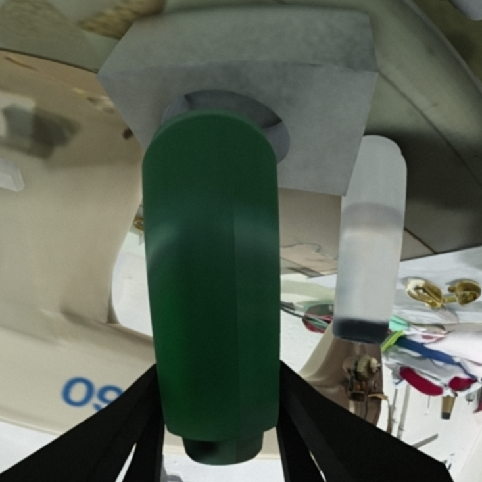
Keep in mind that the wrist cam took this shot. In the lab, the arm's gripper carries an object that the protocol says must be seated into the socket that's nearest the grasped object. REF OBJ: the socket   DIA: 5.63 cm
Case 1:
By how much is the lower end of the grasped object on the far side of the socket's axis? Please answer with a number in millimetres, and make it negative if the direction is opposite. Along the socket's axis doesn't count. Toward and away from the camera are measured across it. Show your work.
Leading end at (208, 147), socket at (224, 137)
Gap along the axis ≈ 6.9 mm
Pushed straight in, it lands at (212, 135)
Its miss has a component of 1.7 px away from the camera
Scale that way ≈ 1.38 px/mm
Offset = 1.7 / 1.38 = 1.2 mm
Answer: 1.2
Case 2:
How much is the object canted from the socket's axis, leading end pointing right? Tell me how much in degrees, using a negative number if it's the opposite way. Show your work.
Leading end at (208, 147)
50 mm back along its center line: (213, 259)
If it were straight, that would be at (177, 256)
The difference has a component of 34.4 px right
At about 2.74 px/mm, that's 34.4 / 2.74 = 12.6 mm
Its tail end leans asin(12.6 / 50) = 15° that way, so its leading end points left
Answer: -15
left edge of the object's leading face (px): (150, 145)
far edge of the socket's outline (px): (214, 169)
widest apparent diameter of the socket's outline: 131 px
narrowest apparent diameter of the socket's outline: 79 px
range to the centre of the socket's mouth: 14.1 cm
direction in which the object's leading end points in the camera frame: [-0.06, -0.98, 0.18]
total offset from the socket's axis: 5.4 mm
